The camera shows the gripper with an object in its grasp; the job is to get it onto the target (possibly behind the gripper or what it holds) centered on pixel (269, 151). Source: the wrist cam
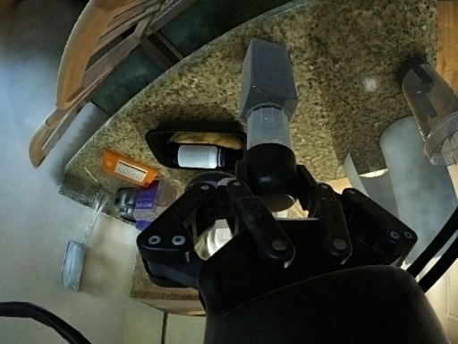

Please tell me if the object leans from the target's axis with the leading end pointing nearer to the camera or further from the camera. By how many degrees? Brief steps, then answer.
If it were straight, the object would be seen about 57° from end-on
It's seen about 54° from end-on
Its rear end leans 57 - 54 = 3° nearer to the camera, so its leading end points further from the camera
So: further, 3°
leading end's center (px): (269, 160)
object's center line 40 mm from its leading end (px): (270, 202)
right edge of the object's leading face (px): (295, 159)
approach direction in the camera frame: [0.09, -0.87, 0.48]
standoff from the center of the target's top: 10.1 mm
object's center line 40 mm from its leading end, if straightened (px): (269, 203)
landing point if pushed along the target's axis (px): (268, 150)
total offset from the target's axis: 0.4 mm
